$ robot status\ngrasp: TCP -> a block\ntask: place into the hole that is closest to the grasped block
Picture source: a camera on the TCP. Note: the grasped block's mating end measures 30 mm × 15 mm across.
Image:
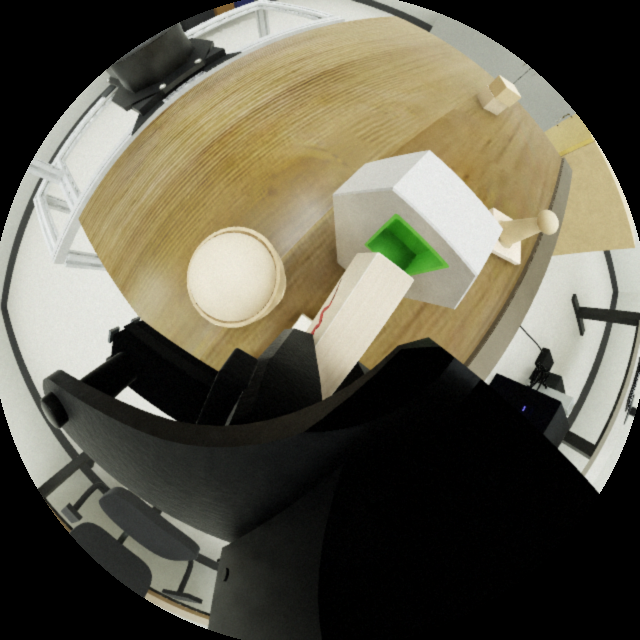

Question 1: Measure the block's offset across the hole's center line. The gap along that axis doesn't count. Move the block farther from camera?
No

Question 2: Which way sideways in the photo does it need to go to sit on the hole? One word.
right

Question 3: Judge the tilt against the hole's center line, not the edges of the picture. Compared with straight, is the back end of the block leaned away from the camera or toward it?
Away from the camera

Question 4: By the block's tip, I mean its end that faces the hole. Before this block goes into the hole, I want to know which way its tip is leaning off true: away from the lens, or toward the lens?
Toward the lens

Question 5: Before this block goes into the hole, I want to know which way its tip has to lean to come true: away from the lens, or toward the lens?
Away from the lens

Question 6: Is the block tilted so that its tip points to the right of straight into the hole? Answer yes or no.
no

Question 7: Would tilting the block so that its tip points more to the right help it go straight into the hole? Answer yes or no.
yes

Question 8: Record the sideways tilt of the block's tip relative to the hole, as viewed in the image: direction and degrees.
Left, 6°
